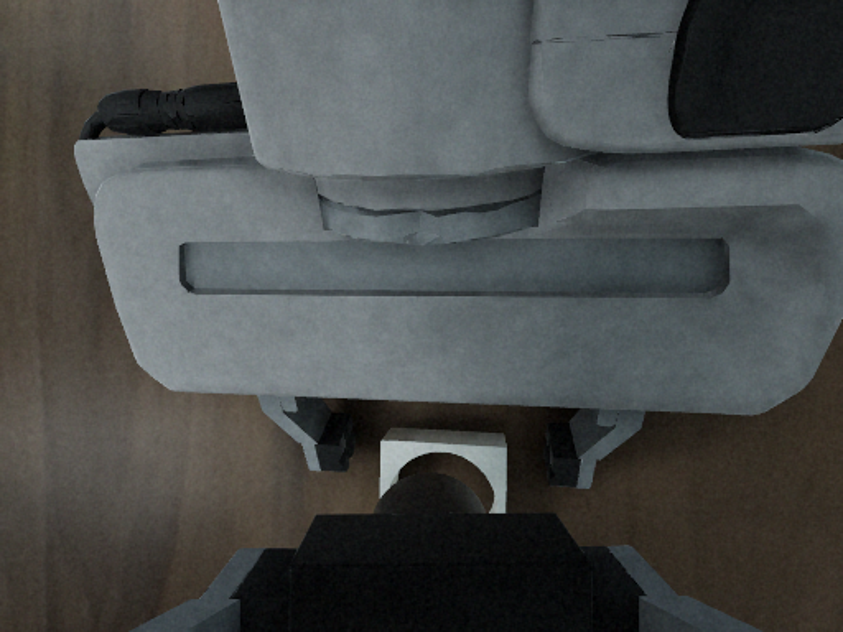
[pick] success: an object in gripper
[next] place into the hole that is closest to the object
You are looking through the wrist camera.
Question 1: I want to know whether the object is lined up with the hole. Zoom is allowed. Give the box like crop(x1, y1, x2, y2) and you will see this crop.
crop(210, 272, 570, 632)
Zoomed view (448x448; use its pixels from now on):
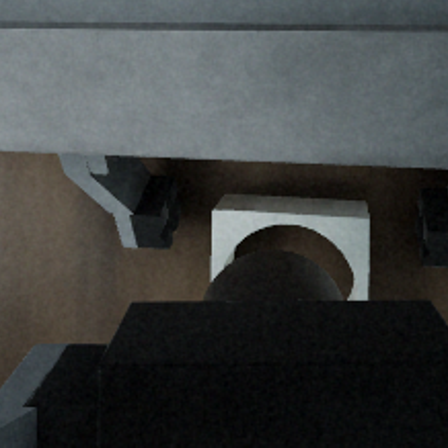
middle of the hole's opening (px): [287, 292]
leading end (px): [272, 322]
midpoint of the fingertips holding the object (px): [280, 382]
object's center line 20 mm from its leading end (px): [275, 370]
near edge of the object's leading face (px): [288, 250]
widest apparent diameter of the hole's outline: 141 px
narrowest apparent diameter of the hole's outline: 131 px
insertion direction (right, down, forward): [0.14, 0.01, 0.99]
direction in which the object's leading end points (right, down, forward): [-0.01, 0.00, 1.00]
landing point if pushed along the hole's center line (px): [285, 272]
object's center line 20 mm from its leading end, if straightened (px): [261, 369]
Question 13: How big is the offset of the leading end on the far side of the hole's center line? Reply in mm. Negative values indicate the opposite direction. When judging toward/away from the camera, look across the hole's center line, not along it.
-6
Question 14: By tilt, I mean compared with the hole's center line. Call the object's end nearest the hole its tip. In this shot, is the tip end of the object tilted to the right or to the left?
It's tilted to the left.
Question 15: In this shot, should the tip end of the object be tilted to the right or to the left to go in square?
It should be tilted to the right.
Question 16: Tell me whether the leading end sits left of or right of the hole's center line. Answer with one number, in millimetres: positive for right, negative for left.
-2
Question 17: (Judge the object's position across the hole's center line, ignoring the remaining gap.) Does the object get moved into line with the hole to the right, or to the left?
right
